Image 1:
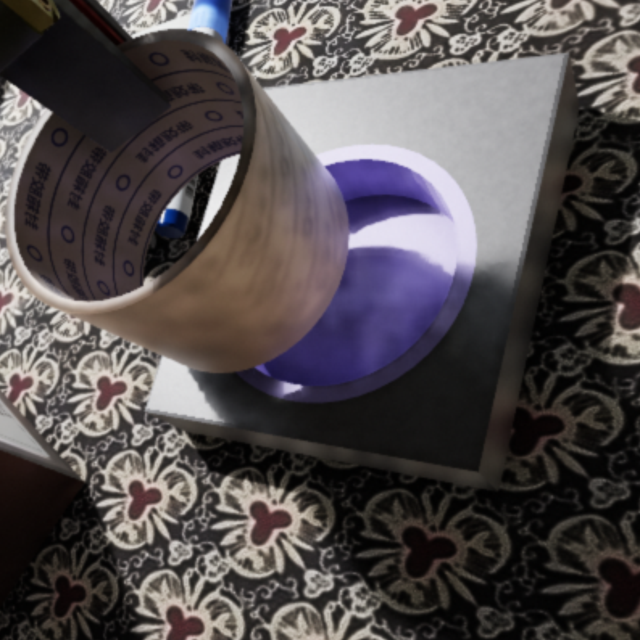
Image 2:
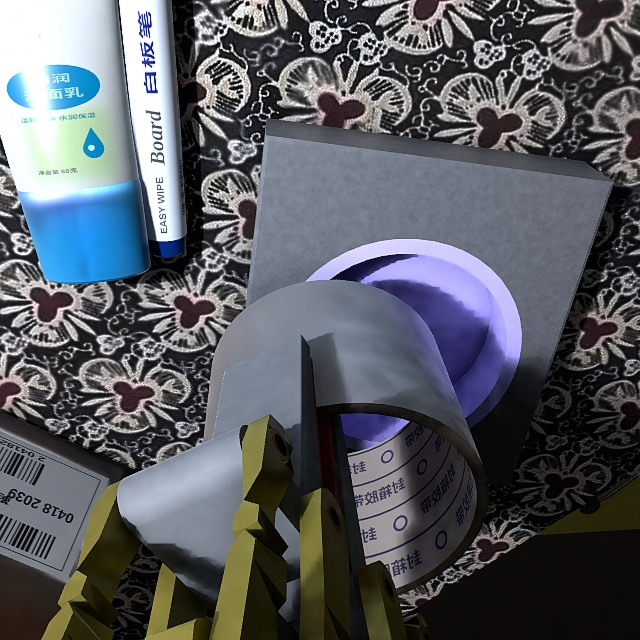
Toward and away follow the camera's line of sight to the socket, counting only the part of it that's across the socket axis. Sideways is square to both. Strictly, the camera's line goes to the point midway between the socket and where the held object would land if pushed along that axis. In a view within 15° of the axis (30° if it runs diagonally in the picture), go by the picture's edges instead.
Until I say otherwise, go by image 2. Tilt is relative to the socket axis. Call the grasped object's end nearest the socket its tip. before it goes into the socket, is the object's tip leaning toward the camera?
yes
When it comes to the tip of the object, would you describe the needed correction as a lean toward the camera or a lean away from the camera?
Away
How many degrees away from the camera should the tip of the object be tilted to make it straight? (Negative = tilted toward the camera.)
5°
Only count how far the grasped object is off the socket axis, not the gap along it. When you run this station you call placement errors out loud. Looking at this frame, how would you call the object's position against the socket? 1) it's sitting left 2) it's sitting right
1
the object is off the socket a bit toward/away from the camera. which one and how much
toward, 6.0 mm
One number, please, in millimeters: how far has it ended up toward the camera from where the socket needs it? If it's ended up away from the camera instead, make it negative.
+6.0 mm
